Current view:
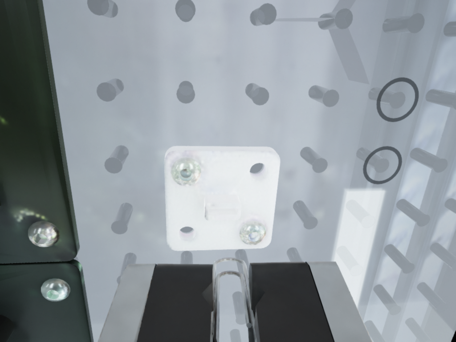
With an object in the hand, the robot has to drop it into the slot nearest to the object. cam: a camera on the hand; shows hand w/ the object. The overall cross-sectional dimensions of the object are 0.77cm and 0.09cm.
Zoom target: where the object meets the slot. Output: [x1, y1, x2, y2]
[100, 92, 350, 342]
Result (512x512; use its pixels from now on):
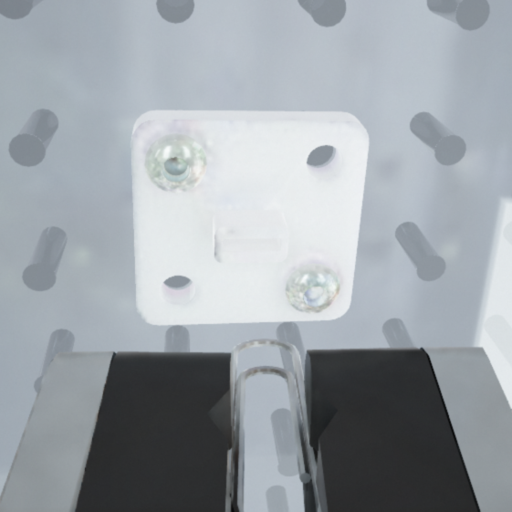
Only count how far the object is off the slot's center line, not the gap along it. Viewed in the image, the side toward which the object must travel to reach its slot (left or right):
Right
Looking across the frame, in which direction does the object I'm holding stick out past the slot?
To the left.
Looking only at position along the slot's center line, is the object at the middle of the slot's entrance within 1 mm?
No
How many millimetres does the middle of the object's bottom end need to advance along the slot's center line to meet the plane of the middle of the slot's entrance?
33.0 mm
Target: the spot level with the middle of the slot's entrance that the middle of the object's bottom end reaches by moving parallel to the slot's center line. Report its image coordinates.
(239,214)
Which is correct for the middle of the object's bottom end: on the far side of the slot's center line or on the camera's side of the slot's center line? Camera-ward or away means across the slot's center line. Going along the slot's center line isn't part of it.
Camera's side
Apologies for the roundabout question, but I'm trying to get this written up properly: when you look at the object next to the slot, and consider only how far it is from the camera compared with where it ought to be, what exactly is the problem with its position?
It's too close to the camera
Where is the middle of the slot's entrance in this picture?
(251,245)
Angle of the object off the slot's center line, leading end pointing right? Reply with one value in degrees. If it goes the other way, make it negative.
3
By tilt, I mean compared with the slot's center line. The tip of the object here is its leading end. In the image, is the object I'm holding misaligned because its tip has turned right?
Yes
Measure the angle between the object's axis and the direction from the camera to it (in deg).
21°
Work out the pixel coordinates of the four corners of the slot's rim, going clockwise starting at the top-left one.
(223,239), (281,238), (280,250), (222,251)
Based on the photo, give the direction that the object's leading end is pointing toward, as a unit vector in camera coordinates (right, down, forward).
[-0.02, -0.10, 0.99]
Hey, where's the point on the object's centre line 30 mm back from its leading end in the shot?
(272,498)
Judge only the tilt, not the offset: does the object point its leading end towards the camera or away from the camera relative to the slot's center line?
Away
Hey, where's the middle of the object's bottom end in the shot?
(263,340)
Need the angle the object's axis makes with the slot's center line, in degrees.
17°
